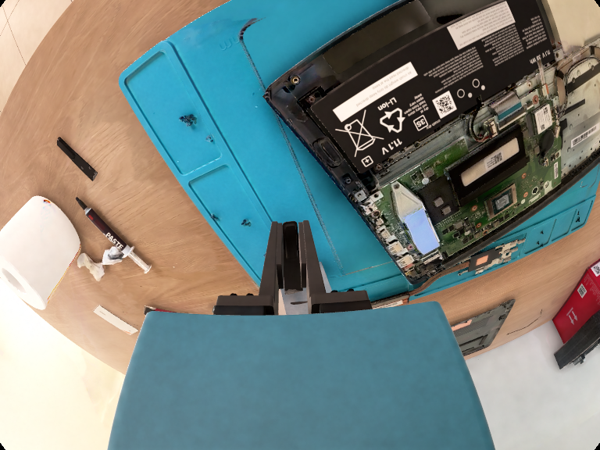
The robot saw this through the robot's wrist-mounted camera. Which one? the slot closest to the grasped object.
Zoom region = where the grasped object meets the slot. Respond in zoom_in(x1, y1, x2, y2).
zoom_in(240, 220, 340, 320)
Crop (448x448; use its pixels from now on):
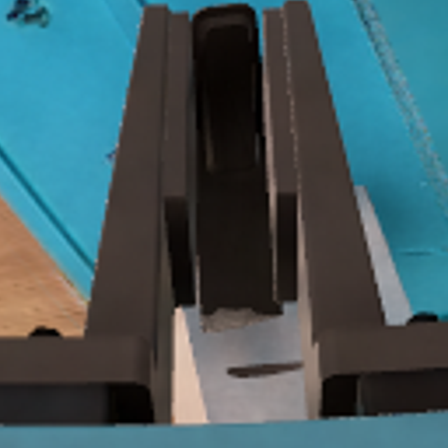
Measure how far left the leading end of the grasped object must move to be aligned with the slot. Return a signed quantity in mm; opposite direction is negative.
-6.4
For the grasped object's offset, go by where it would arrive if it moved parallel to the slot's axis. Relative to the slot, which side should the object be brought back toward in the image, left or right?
Right
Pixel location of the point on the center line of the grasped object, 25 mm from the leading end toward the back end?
(235, 208)
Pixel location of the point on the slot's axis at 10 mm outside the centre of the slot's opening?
(275, 340)
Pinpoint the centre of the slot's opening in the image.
(268, 369)
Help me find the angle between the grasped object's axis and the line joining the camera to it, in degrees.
54
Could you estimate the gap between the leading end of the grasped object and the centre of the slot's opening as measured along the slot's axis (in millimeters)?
13.6
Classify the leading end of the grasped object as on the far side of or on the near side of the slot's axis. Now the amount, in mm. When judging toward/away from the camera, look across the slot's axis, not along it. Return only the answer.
1.8 mm to the near side
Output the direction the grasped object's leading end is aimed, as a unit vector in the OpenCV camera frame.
[0.03, 0.94, 0.35]
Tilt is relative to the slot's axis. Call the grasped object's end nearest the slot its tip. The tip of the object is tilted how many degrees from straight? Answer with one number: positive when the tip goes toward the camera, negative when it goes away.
+17°
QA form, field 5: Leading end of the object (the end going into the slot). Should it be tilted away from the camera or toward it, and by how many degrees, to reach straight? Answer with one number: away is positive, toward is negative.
17°
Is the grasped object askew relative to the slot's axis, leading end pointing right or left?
right
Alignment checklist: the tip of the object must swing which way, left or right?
left
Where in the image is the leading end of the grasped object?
(242, 328)
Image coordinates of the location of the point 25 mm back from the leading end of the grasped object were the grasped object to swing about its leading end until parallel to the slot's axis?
(261, 239)
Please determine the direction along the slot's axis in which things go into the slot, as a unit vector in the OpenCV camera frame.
[-0.14, 0.77, 0.62]
